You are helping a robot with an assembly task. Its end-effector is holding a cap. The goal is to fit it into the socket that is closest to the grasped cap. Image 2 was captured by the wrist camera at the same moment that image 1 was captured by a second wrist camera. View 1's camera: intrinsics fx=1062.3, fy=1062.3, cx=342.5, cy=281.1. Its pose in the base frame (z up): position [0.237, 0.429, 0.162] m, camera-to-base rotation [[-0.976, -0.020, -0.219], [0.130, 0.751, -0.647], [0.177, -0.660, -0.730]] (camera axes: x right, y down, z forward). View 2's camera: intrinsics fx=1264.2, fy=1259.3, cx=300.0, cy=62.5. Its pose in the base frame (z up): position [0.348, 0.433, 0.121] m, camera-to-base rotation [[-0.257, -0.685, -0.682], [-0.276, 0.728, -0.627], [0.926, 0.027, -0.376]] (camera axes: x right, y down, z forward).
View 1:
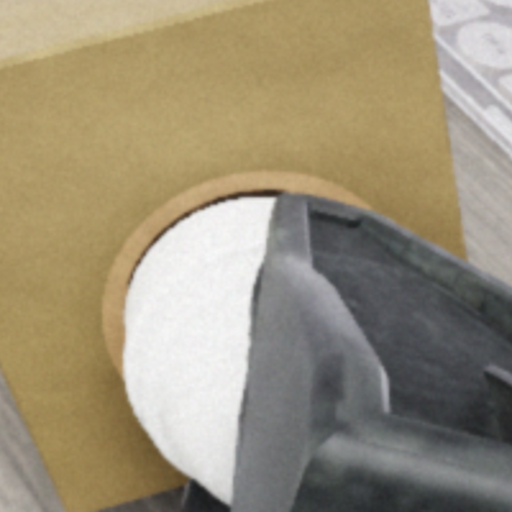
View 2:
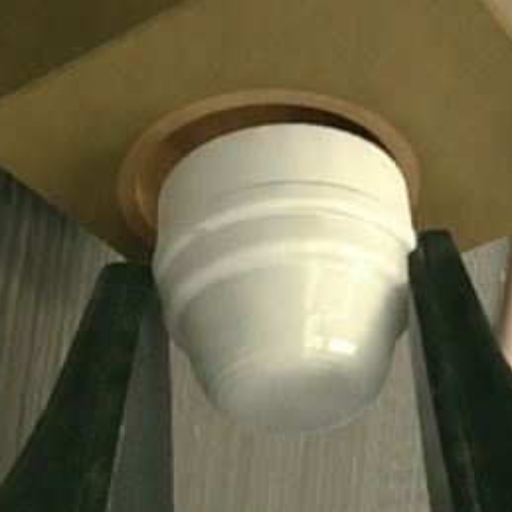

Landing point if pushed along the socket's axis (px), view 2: [282, 182]
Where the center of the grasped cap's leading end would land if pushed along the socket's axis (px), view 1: [250, 297]
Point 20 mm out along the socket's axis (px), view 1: [282, 399]
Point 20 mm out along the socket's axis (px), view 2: [273, 314]
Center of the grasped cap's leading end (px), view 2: [283, 203]
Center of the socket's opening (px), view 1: [260, 312]
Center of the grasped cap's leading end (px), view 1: [254, 311]
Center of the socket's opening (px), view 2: [269, 192]
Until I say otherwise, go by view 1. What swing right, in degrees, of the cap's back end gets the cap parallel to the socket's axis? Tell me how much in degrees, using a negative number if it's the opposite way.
-1
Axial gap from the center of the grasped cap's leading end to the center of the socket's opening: 4 mm
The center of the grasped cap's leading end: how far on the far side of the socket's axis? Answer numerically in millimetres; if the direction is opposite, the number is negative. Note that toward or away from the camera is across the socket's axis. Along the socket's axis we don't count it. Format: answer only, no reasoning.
-3
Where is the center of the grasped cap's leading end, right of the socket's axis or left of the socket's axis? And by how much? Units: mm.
Left, 1 mm
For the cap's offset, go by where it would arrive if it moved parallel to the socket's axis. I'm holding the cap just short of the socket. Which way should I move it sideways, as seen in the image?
Right.
